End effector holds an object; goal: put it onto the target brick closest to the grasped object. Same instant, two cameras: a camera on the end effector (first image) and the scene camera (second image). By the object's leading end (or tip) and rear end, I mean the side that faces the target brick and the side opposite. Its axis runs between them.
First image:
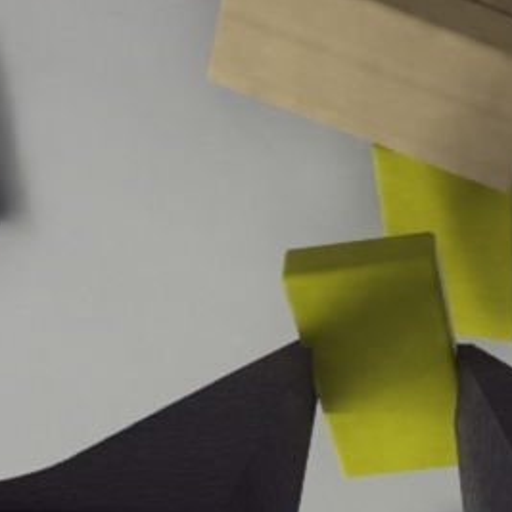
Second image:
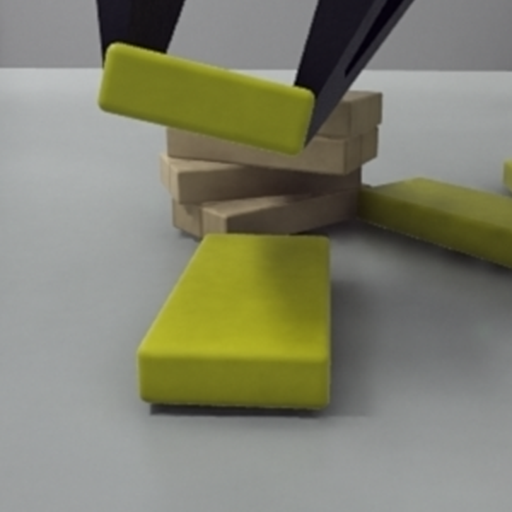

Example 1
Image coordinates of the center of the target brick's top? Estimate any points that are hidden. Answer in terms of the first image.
x=446, y=253
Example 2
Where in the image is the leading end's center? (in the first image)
x=386, y=347
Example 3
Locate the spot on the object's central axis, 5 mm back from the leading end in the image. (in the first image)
x=385, y=370
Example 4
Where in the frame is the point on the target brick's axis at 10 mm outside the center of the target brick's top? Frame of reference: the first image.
x=434, y=299
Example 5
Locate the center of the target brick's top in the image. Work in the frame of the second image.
x=250, y=279
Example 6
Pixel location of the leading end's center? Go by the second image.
x=212, y=126
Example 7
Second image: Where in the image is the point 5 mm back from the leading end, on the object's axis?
x=220, y=88
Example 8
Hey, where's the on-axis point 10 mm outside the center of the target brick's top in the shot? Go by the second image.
x=250, y=209
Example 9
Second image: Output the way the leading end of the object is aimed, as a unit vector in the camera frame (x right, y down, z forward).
[-0.24, 0.96, 0.13]
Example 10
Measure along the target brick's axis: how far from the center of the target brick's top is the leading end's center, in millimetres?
21.2 mm
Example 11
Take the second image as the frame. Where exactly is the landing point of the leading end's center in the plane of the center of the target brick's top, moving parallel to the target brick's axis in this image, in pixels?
x=215, y=276
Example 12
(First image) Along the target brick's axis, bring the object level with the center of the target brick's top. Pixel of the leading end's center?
x=416, y=247
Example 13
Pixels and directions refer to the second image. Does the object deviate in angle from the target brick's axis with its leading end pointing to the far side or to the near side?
Near side
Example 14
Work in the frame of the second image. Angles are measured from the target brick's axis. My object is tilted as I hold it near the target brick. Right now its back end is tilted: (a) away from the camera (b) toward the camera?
a
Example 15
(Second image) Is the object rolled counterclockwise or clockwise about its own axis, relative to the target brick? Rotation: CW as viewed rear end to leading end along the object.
Counterclockwise
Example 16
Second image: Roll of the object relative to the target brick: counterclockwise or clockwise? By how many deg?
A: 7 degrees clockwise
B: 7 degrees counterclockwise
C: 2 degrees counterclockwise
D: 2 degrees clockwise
B
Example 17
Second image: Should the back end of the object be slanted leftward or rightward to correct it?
It should be slanted leftward.
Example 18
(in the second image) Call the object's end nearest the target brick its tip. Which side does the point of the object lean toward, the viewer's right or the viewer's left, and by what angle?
The viewer's left, 14°
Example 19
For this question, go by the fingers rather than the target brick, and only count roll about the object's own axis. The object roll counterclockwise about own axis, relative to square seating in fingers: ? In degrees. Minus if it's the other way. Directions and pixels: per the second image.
12
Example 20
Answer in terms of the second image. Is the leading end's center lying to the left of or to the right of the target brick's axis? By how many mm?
Left, 4.8 mm
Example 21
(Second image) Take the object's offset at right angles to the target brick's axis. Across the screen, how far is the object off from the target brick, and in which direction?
4.8 mm to the left
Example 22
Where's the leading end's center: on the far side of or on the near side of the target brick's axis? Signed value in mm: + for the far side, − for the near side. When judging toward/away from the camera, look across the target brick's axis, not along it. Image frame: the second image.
1.4
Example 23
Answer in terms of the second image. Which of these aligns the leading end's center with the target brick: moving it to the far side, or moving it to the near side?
Near side
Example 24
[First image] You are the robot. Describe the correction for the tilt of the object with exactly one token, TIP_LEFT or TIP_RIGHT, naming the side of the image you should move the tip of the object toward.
TIP_RIGHT
